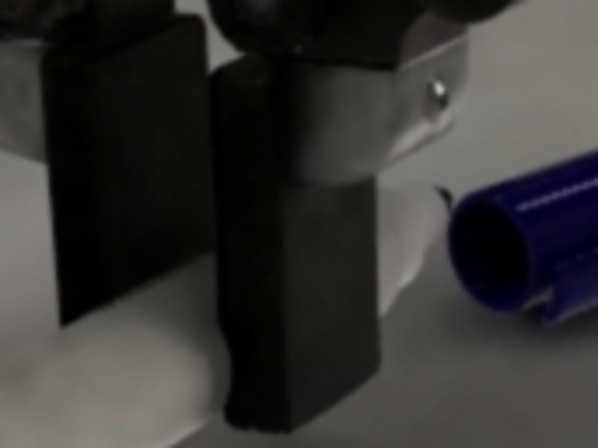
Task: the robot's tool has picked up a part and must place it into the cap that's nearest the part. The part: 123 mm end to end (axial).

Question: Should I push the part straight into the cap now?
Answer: Not yet. Tilt the part's tail end 5.3 degrees toward the top of the picture and 20.7 degrees to the far side, pivoting on its leading end. Move the part 8.1 mm toward the bottom of the picture and 3.1 mm to the far side. Then guide it straight in.
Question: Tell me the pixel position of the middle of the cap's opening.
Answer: (490, 253)
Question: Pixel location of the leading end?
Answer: (447, 197)
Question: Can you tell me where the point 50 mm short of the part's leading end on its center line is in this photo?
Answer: (246, 312)
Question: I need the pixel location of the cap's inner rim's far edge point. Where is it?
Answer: (456, 265)
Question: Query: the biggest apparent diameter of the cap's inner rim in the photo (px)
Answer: 109 px
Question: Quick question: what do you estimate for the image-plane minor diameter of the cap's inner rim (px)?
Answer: 72 px
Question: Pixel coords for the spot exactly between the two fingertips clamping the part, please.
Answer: (223, 389)
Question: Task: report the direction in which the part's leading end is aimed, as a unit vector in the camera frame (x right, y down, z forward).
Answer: [0.48, -0.30, 0.82]
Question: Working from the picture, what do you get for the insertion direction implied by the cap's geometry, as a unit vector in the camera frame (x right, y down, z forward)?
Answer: [0.76, -0.30, 0.58]
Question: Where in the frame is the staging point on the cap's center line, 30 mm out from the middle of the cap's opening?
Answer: (305, 322)
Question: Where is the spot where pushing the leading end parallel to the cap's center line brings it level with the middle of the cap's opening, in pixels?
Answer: (483, 184)
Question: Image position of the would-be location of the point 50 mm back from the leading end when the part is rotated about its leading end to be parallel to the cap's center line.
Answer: (117, 313)
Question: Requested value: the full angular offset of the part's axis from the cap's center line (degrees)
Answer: 21.3 degrees
